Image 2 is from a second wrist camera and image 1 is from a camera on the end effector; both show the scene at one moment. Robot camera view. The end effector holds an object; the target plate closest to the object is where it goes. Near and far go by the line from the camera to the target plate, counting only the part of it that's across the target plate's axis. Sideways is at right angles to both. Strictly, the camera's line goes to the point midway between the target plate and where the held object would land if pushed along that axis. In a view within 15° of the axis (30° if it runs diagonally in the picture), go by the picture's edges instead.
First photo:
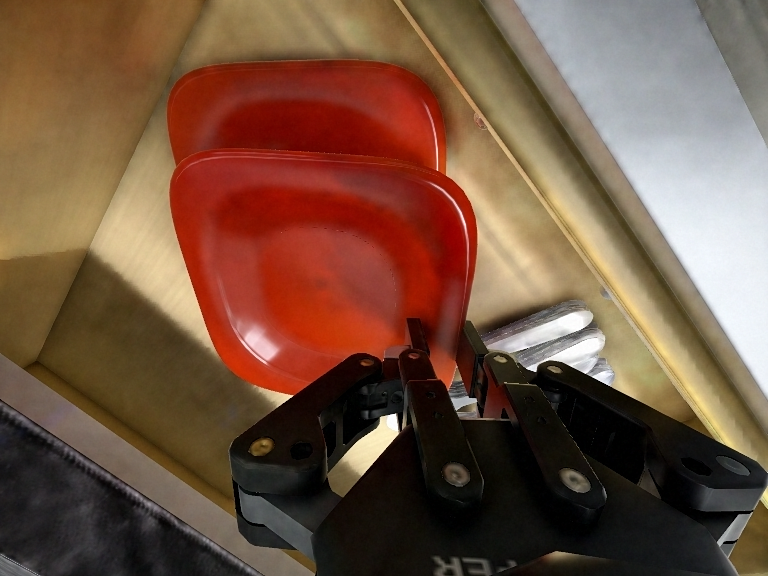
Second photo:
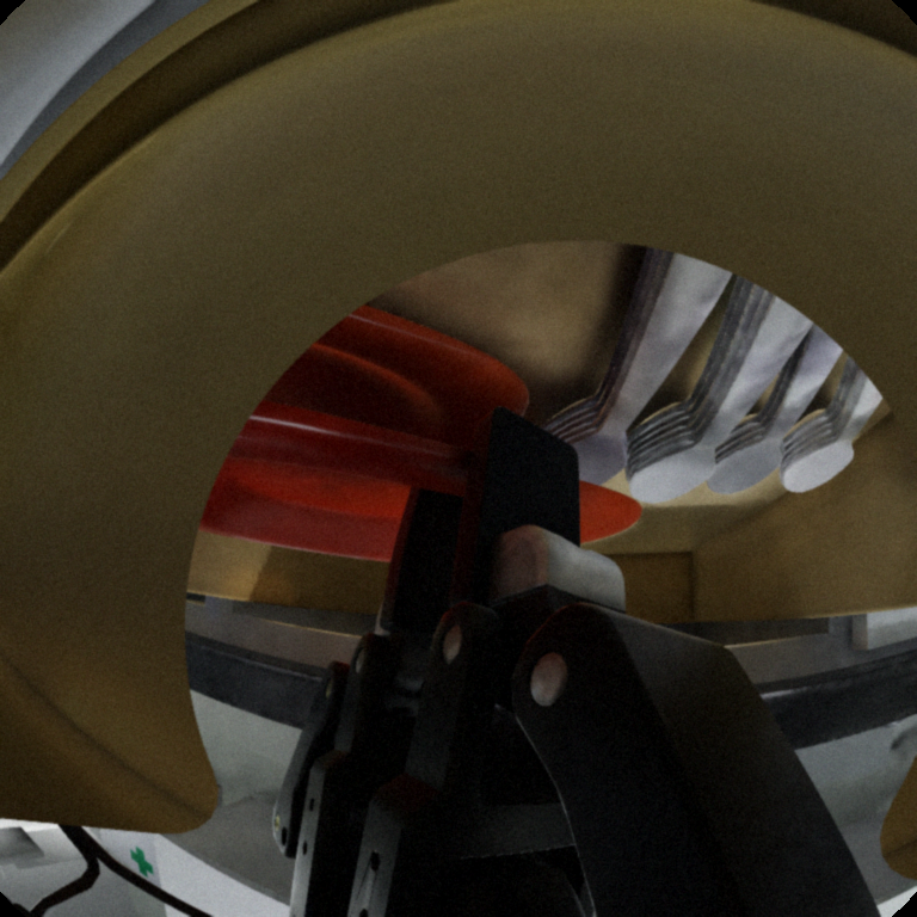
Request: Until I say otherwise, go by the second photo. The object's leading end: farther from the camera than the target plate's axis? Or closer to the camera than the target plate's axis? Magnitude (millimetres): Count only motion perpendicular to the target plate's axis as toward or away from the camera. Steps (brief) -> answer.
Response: The second photo: leading end at (350,486), target plate at (268,425)
The first photo: leading end at (327,293), target plate at (303,225)
Let g be the gap along the axis, d the offset away from the second photo's camera, and s the offset to the right in the second photo
s ≈ 33.4 mm
In the second photo it looks 13.3 mm out along the axis: 0.93 g + 0.35 d - 0.04 s = 13.3
In the first photo it looks 12.4 mm out along the axis: 0.53 g + 0.75 d + 0.4 s = 12.4
Solving: g = 22.1 mm, d = -16.9 mm
Answer: 16.9 mm closer

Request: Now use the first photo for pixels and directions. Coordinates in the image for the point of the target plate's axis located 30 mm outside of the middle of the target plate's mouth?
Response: (277,243)

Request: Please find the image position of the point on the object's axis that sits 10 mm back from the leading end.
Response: (320,303)

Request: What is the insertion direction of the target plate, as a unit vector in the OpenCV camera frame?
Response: [0.22, -0.48, 0.85]

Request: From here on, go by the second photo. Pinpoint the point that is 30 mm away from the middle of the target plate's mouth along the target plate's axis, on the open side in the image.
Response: (251,501)

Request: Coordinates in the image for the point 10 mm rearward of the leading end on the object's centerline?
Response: (347,515)

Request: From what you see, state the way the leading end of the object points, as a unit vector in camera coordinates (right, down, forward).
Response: [0.04, -0.94, 0.35]

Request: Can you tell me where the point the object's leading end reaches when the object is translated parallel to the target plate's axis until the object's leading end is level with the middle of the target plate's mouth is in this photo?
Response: (359,426)

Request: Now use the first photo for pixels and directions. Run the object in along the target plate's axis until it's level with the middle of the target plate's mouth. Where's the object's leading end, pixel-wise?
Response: (340,276)
